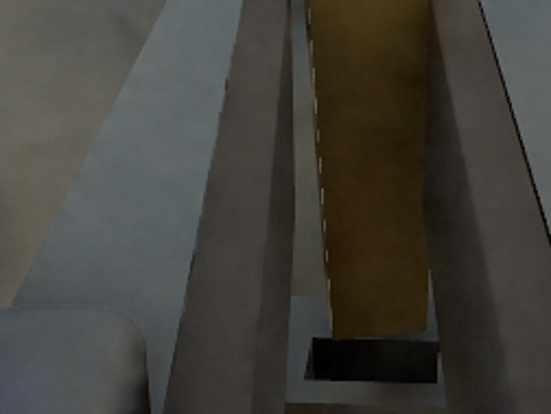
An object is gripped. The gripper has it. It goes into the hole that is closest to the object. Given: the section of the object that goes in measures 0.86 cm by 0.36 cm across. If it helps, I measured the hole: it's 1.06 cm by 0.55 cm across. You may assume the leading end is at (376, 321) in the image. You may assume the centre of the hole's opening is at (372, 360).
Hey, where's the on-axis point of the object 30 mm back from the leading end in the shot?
(373, 21)
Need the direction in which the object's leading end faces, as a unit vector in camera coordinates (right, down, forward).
[0.01, 0.78, 0.62]
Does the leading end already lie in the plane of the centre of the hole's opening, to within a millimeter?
Yes
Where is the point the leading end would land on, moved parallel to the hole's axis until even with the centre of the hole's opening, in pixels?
(376, 327)
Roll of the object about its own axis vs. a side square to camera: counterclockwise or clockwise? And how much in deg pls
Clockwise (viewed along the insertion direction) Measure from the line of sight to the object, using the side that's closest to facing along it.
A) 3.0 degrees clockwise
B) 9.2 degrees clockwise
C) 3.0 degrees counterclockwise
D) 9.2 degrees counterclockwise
D
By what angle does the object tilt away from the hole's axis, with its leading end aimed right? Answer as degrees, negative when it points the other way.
-0.4
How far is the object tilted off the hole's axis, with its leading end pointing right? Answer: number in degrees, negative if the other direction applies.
-0.4
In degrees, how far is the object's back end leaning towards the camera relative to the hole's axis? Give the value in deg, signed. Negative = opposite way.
10.8
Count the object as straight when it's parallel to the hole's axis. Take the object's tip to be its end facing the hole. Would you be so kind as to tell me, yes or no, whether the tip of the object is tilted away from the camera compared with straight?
Yes
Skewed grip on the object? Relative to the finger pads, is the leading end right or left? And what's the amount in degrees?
Right, 1.4 degrees
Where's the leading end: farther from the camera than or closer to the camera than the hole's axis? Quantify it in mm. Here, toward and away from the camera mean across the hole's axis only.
Farther, 4 mm
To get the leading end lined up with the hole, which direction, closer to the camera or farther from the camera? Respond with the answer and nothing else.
Closer
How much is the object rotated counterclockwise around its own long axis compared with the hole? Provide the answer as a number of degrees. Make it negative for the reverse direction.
13.8
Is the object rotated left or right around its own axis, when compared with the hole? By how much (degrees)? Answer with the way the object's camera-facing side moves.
Right, 13.8 degrees
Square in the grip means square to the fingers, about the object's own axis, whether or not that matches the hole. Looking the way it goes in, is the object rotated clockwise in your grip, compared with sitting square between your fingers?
No
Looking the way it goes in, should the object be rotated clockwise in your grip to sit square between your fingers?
Yes
